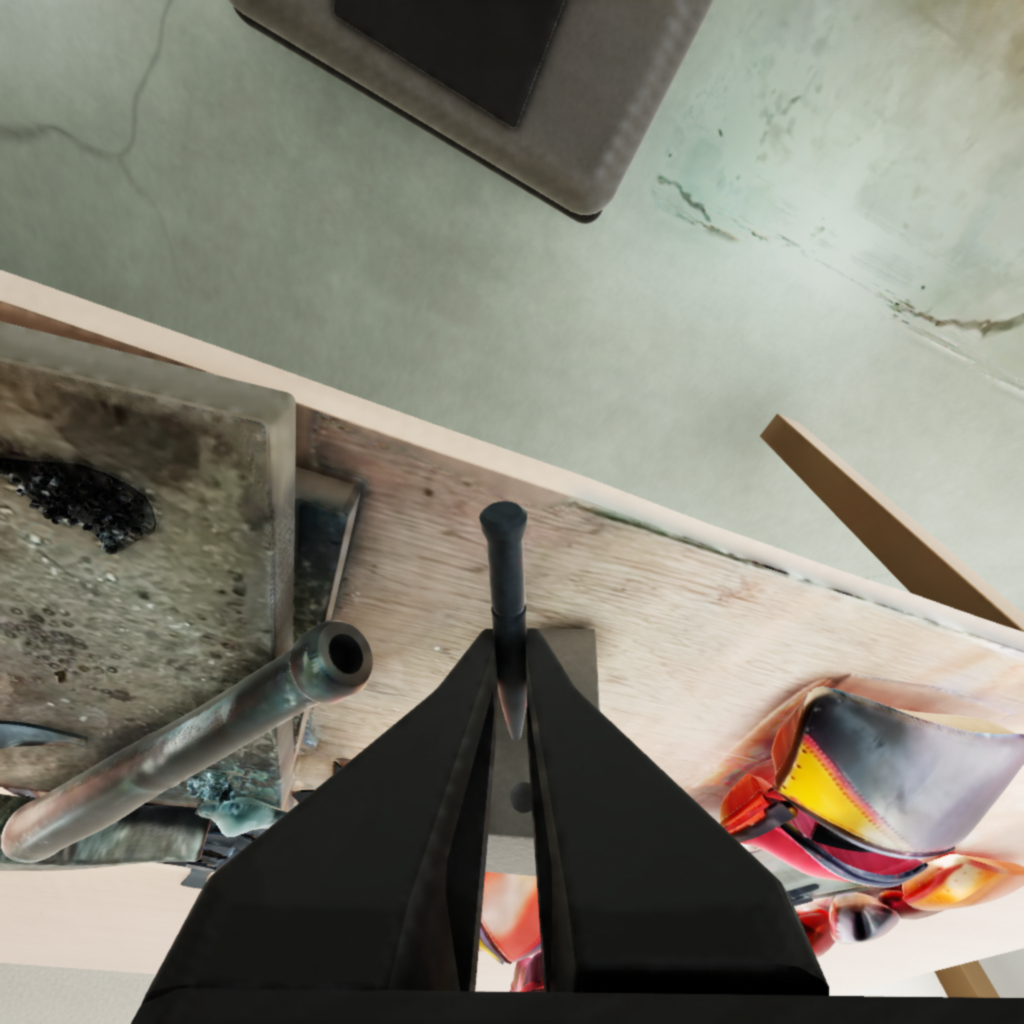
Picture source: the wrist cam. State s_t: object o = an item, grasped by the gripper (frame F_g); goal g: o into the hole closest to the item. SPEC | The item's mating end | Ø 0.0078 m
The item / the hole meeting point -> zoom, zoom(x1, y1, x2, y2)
zoom(410, 670, 630, 890)
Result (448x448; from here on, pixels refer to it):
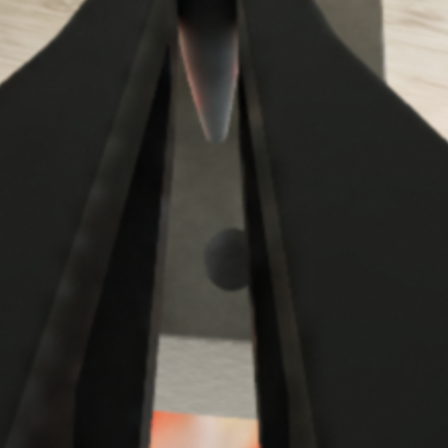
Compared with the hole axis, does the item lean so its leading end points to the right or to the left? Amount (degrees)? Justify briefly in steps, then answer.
Leading end at (215, 133)
20 mm back along its center line: (211, 49)
If it were straight, that would be at (200, 50)
The difference has a component of 10.5 px to the right
At about 7.84 px/mm, that's 10.5 / 7.84 = 1.3 mm
Its rear end leans asin(1.3 / 20) = 4° that way, so its leading end points to the left
Answer: Left, 4 degrees
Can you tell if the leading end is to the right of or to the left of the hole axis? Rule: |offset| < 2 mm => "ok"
ok
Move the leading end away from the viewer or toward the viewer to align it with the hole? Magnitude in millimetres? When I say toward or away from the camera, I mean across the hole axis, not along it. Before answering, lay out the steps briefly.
Leading end at (215, 133), hole at (232, 258)
Gap along the axis ≈ 29.4 mm
Pushed straight in, it lands at (233, 231)
Its miss has a component of 25.9 px away from the viewer
Scale that way ≈ 6.79 px/mm
Offset = 25.9 / 6.79 = 3.8 mm
Answer: Toward, 3.8 mm
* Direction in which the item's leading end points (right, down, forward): [0.03, 0.82, 0.58]
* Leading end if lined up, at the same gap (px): (213, 161)
